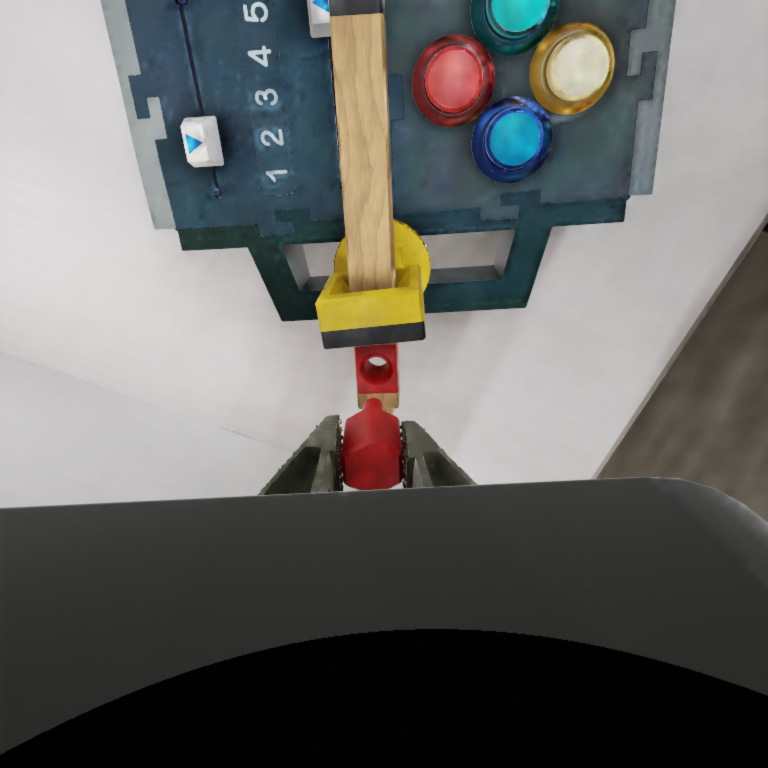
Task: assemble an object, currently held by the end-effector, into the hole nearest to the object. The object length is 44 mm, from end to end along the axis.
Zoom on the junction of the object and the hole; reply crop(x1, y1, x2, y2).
crop(330, 340, 440, 450)
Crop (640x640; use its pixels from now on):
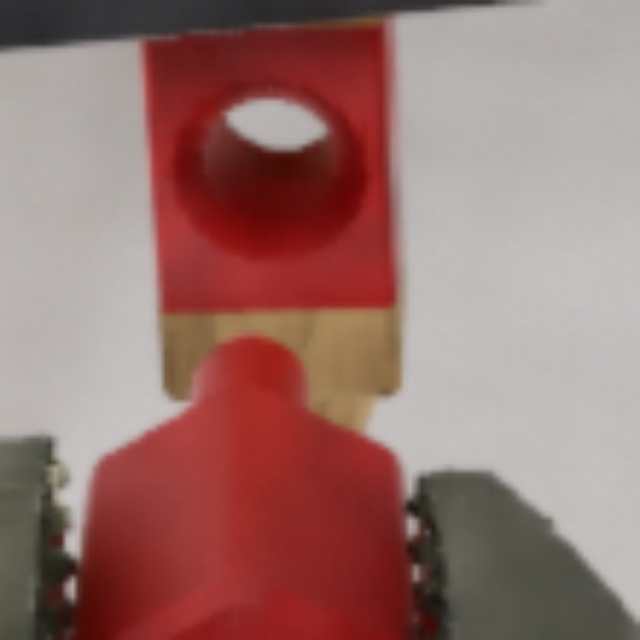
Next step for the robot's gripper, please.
Swing the object's rear end 3.4 degrees left, pivoting on its leading end. Move the object 0.6 mm left and 3.1 mm closer to the camera. Then push it straight in.
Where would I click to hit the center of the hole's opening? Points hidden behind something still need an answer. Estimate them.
(268, 172)
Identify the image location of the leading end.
(251, 353)
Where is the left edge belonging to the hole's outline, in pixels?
(180, 159)
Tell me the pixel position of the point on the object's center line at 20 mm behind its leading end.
(249, 515)
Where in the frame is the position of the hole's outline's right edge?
(356, 185)
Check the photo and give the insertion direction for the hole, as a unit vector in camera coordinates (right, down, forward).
[0.05, -0.42, 0.90]
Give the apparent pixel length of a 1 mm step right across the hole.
15.4
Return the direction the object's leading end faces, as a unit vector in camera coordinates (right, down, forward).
[-0.01, -0.41, 0.91]
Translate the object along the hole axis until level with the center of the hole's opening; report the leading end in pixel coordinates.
(271, 216)
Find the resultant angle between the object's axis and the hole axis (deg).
3.6
